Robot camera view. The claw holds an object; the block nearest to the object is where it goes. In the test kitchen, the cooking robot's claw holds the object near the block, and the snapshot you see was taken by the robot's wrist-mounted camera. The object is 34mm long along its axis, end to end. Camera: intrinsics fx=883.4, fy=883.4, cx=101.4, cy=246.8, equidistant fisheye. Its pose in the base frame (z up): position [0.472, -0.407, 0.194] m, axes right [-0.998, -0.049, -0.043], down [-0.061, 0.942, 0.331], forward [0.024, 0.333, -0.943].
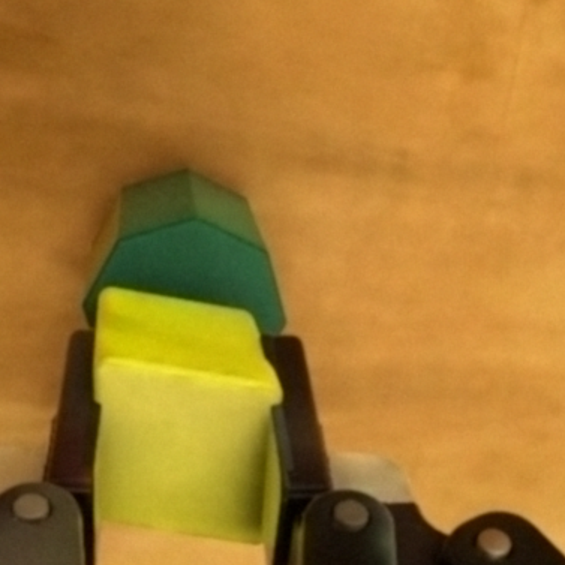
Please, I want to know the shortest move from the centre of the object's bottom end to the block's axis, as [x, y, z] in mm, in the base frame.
[-1.7, -7.6, 0.0]
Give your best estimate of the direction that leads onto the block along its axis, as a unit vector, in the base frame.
[0.00, 0.00, -1.00]
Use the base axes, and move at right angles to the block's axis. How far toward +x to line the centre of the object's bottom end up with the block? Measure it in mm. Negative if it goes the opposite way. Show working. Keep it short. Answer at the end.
Move to the right ≈ 2.9 mm, along [-0.99, -0.16, 0.00]
Move away from the viewer ≈ -7.2 mm, along [-0.16, 0.99, 0.00]
x: 2.9 × -0.99 + -7.2 × -0.16 = -1.7 mm
=> -1.7
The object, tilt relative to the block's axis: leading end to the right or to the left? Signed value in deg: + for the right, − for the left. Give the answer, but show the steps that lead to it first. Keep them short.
Leading end at [174, 370]
30 mm back along its center line: [184, 447]
If it were straight, that would be at [180, 458]
The difference has a component of 4.4 px to the right
At about 6.41 px/mm, that's 4.4 / 6.41 = 0.7 mm
Its tail end leans asin(0.7 / 30) = 1° that way, so its leading end points to the left
=> -1
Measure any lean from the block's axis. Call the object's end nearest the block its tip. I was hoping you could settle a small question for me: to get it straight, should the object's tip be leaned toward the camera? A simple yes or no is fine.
Yes
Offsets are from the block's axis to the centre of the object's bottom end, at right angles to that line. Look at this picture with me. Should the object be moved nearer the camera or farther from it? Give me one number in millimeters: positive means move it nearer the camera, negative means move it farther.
+7.2 mm
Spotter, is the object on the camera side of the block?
No
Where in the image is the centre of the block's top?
[185, 316]
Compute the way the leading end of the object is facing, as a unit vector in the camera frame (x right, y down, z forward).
[0.03, -0.27, 0.96]
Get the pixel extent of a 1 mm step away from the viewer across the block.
4.8
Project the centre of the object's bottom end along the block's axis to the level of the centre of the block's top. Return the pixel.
[173, 350]
